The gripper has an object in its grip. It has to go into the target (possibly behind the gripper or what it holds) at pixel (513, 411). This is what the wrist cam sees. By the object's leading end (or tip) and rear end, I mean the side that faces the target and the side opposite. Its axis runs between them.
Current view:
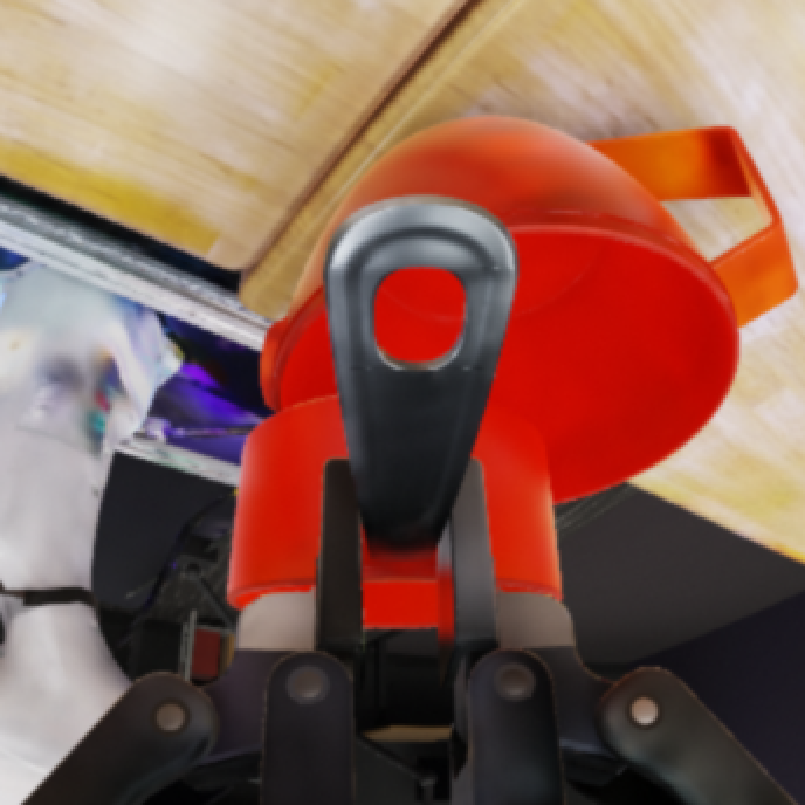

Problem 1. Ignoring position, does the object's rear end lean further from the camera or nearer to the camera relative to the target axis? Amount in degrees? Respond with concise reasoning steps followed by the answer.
Leading end at (393, 456)
30 mm back along its center line: (394, 558)
If it were straight, that would be at (395, 553)
The difference has a component of 6.2 px further from the camera
At about 1.4 px/mm, that's 6.2 / 1.4 = 4.4 mm
Its rear end leans asin(4.4 / 30) = 8° that way, so its leading end points nearer to the camera
Answer: further, 8°
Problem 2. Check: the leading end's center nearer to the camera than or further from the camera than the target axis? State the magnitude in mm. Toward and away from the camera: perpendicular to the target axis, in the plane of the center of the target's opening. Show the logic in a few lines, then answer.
Leading end at (393, 456), target at (513, 411)
Gap along the axis ≈ 9.1 mm
Pushed straight in, it lands at (393, 429)
Its miss has a component of 7.7 px further from the camera
Scale that way ≈ 1.87 px/mm
Offset = 7.7 / 1.87 = 4.1 mm
Answer: further, 4.1 mm
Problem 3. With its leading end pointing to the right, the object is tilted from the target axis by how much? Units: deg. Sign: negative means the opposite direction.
+2
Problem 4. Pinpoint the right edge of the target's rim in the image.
(725, 390)
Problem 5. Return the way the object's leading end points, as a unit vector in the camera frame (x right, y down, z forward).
[0.01, -0.88, 0.47]
